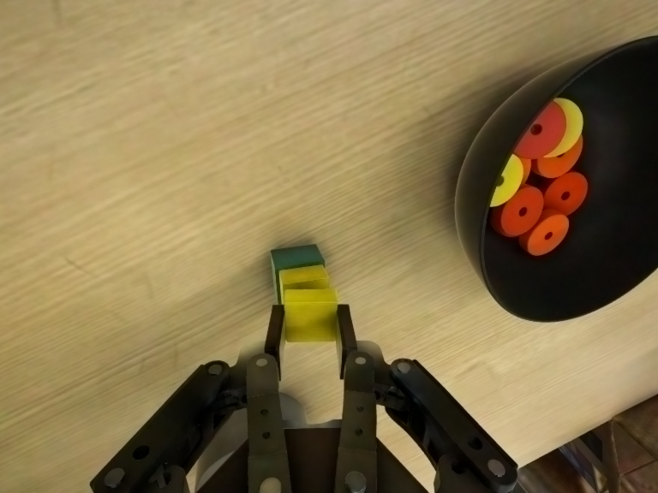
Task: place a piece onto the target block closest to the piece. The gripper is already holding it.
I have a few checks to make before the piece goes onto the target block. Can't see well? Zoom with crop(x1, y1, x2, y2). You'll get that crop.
crop(230, 220, 360, 350)
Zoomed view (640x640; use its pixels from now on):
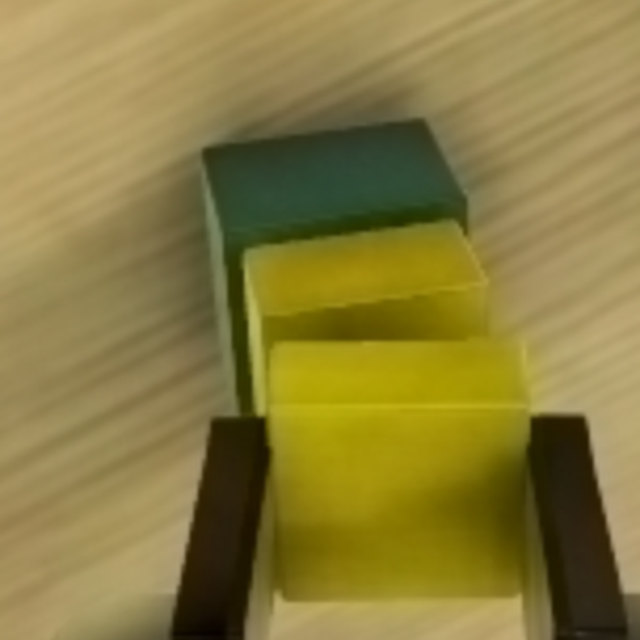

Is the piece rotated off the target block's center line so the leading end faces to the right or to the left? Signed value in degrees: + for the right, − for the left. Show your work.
Leading end at (399, 438)
10 mm back along its center line: (399, 505)
If it were straight, that would be at (419, 491)
The difference has a component of 23.2 px to the left
At about 9.09 px/mm, that's 23.2 / 9.09 = 2.6 mm
Its tail end leans asin(2.6 / 10) = 15° that way, so its leading end points to the right
So: +15

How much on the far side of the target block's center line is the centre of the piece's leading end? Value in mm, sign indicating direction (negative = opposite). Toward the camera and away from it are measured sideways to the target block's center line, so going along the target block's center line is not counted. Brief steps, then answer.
Leading end at (399, 438), target block at (382, 411)
Gap along the axis ≈ 12.2 mm
Pushed straight on, it lands at (378, 378)
Its miss has a component of 32.4 px nearer to the camera
Scale that way ≈ 6.6 px/mm
Offset = 32.4 / 6.6 = 4.9 mm
So: -4.9

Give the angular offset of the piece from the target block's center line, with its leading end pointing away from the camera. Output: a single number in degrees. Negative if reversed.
-7
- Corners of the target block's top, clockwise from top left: (259, 316), (492, 282), (494, 497), (276, 535)
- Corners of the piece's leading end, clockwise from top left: (270, 337), (525, 335), (516, 528), (284, 531)
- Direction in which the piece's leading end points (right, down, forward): [-0.04, -0.60, 0.80]
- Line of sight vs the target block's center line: 37 deg
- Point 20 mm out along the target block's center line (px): (419, 513)
